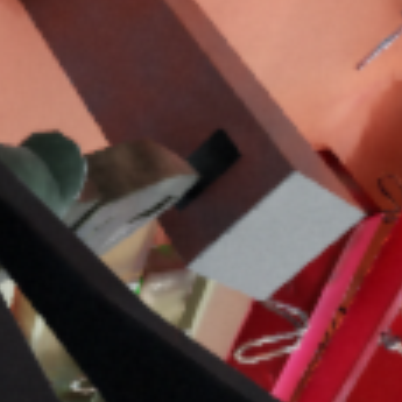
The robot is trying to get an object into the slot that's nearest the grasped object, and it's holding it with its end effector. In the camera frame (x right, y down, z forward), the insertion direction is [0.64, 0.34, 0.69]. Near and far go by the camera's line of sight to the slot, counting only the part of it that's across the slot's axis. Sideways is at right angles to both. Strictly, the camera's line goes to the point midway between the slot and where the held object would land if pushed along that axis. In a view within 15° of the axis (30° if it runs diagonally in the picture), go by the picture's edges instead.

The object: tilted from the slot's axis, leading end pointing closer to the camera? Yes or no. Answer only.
no
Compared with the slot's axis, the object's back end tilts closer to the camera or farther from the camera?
closer
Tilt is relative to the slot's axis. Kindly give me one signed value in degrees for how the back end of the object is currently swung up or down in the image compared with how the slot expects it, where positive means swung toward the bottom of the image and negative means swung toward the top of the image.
+17.2°
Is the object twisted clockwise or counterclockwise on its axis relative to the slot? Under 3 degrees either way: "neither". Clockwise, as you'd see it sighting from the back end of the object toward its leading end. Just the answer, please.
neither
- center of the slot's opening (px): [200, 169]
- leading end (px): [182, 181]
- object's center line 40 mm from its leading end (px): [90, 207]
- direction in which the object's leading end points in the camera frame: [0.55, -0.05, 0.83]
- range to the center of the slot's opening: 25.0 cm
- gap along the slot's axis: 3.9 mm
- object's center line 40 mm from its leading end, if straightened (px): [69, 122]
